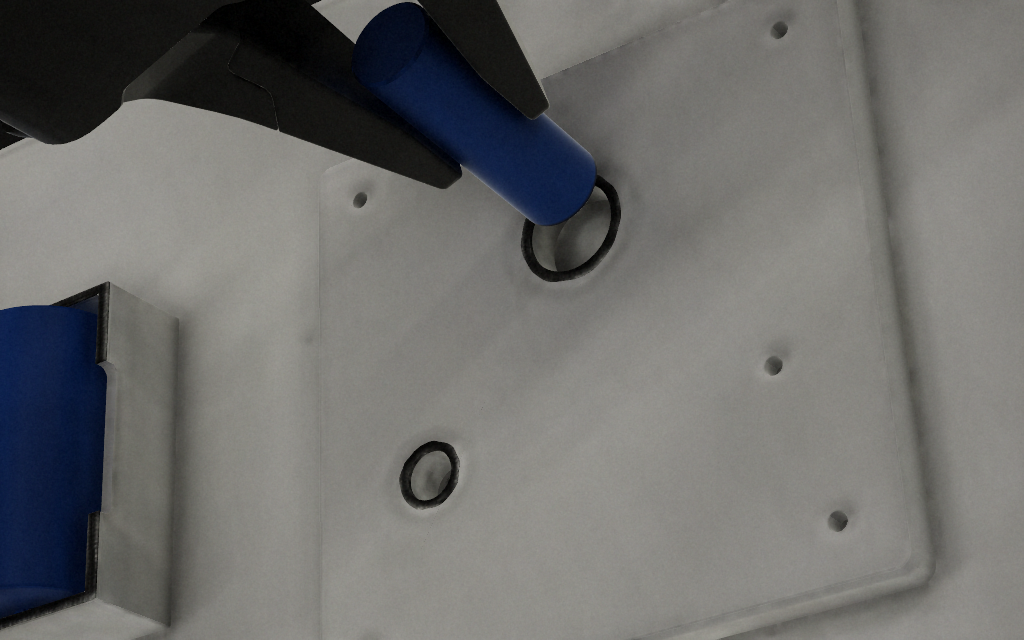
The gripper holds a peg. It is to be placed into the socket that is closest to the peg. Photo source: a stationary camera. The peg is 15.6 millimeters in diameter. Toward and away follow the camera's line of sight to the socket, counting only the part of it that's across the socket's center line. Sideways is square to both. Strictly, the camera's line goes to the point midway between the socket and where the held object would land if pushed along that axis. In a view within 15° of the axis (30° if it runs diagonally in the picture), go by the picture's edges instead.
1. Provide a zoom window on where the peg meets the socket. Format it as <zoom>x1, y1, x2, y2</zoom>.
<zoom>390, 10, 740, 360</zoom>
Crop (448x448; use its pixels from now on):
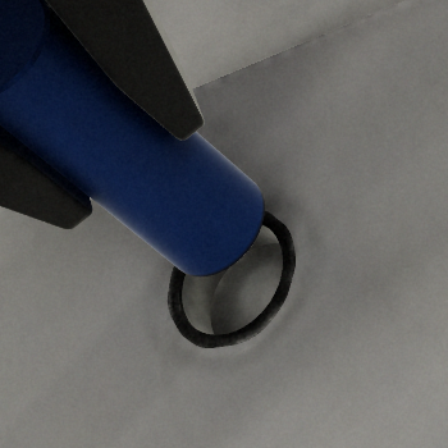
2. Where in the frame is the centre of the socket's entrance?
[230, 277]
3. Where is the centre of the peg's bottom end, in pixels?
[218, 227]
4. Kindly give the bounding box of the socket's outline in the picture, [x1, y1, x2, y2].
[179, 220, 282, 334]
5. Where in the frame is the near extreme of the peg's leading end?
[251, 250]
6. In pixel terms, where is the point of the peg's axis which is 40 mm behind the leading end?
[41, 78]
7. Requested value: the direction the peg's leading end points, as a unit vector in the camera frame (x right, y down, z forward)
[0.57, 0.43, 0.70]
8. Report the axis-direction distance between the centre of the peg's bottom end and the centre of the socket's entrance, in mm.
5 mm
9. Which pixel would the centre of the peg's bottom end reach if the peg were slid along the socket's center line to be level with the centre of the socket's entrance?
[238, 241]
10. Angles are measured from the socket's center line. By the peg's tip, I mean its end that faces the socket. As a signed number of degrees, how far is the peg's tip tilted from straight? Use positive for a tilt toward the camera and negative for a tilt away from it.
+4°
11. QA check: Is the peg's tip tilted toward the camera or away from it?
The tip is tilted 4° toward the camera.
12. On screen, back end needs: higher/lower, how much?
Lower, 3°
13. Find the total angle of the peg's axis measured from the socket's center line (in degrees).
5°
